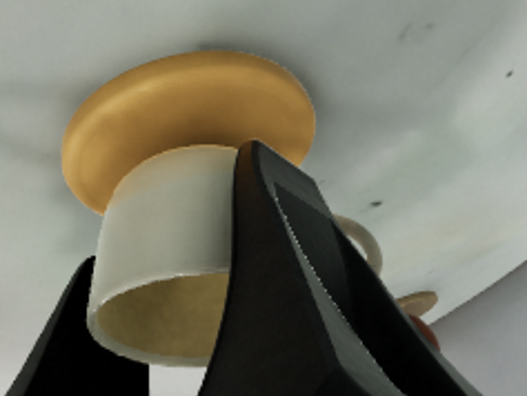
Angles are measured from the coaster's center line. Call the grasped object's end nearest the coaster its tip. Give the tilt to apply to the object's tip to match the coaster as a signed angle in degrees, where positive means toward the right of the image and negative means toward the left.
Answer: -8°
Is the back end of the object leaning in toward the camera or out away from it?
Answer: toward
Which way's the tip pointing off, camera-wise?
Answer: Away from the camera.
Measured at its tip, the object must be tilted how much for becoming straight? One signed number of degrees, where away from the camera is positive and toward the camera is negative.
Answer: -9°
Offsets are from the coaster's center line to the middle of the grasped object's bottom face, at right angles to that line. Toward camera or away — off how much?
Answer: 3 mm away from the camera.
